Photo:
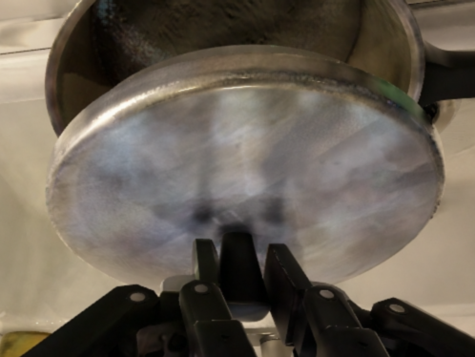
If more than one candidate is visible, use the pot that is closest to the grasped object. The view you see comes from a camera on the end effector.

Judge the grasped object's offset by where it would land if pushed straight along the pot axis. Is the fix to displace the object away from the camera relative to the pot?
No
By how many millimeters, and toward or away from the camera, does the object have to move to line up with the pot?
11 mm toward the camera.
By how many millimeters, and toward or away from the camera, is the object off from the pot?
11 mm away from the camera.
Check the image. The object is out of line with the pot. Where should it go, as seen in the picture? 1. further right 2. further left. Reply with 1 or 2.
2
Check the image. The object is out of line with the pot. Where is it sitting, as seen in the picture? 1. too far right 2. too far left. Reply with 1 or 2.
1
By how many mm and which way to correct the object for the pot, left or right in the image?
1 mm left
